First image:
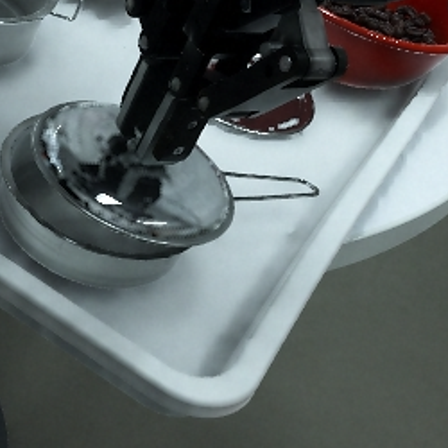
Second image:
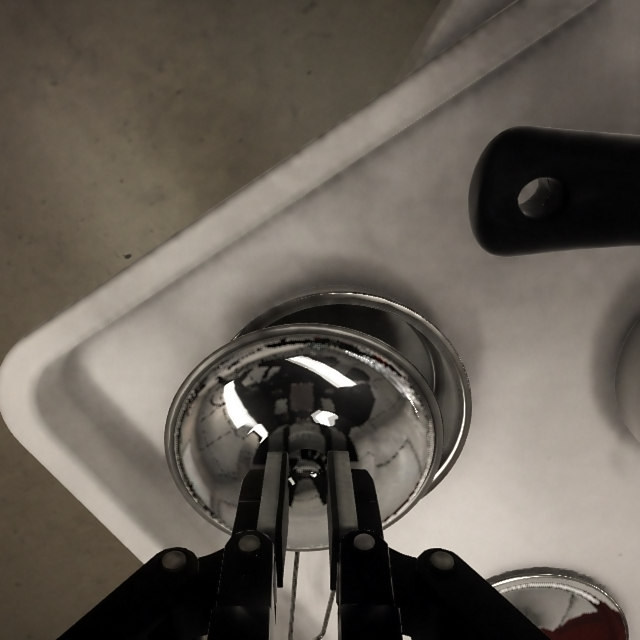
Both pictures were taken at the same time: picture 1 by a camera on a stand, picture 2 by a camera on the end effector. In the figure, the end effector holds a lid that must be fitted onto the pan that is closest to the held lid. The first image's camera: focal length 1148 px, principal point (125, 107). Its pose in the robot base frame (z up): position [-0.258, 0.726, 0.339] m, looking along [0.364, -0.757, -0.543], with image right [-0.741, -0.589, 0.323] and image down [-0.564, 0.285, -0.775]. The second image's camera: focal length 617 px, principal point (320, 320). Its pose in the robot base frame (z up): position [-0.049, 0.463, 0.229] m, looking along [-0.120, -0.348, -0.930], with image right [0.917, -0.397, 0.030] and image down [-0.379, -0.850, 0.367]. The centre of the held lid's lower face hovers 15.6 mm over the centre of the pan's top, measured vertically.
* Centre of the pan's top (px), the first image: (107, 179)
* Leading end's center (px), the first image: (133, 171)
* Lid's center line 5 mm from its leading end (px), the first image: (137, 163)
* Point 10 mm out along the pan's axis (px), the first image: (114, 163)
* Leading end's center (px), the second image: (305, 445)
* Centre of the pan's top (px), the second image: (338, 418)
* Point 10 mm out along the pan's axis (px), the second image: (340, 433)
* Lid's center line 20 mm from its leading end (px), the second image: (306, 485)
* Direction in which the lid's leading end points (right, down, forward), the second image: [-0.04, -0.44, 0.90]
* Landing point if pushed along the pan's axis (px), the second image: (305, 422)
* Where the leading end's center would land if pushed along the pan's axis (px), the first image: (121, 198)
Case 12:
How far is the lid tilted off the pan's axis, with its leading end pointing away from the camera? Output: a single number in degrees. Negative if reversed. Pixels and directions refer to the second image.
-4.3
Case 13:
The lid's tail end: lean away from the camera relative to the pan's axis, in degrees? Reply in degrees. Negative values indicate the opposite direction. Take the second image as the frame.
4.3
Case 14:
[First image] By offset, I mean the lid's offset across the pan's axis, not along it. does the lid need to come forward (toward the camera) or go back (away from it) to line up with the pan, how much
back, 8.3 mm
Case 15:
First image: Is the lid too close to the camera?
Yes.
